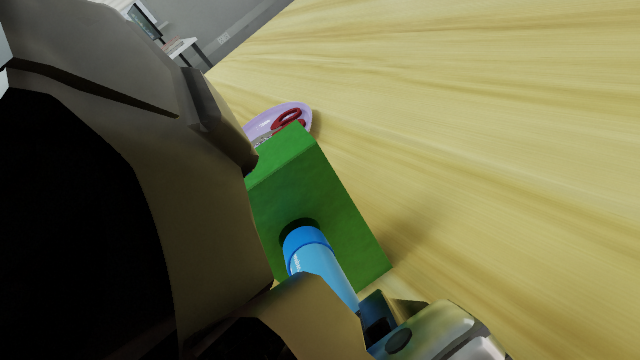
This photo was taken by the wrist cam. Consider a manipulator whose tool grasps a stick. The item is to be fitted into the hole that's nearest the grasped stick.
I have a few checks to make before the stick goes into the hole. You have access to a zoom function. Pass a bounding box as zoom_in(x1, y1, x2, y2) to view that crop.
zoom_in(230, 170, 360, 300)
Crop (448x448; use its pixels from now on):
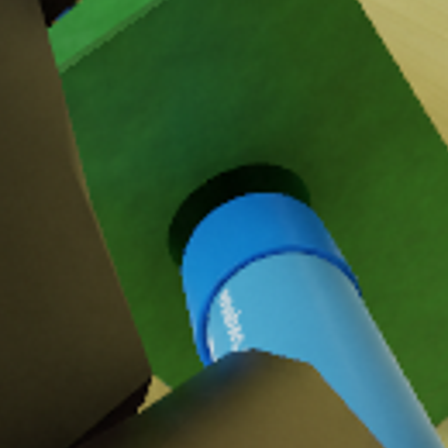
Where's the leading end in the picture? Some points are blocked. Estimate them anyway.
(256, 261)
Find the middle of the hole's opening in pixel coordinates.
(240, 224)
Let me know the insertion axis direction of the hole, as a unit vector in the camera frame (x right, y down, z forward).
[-0.37, -0.50, 0.78]
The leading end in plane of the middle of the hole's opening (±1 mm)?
no
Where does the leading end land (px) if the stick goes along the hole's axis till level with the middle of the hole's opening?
(235, 216)
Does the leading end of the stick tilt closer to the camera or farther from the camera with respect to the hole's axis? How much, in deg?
18° farther
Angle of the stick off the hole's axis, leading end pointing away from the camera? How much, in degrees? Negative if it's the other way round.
18
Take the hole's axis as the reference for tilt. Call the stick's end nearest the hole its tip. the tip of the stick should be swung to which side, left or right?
left
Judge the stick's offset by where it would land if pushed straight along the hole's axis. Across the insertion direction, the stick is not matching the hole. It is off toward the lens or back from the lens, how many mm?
Toward the lens, 2.5 mm.
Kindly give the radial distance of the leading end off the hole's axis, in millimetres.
2.6
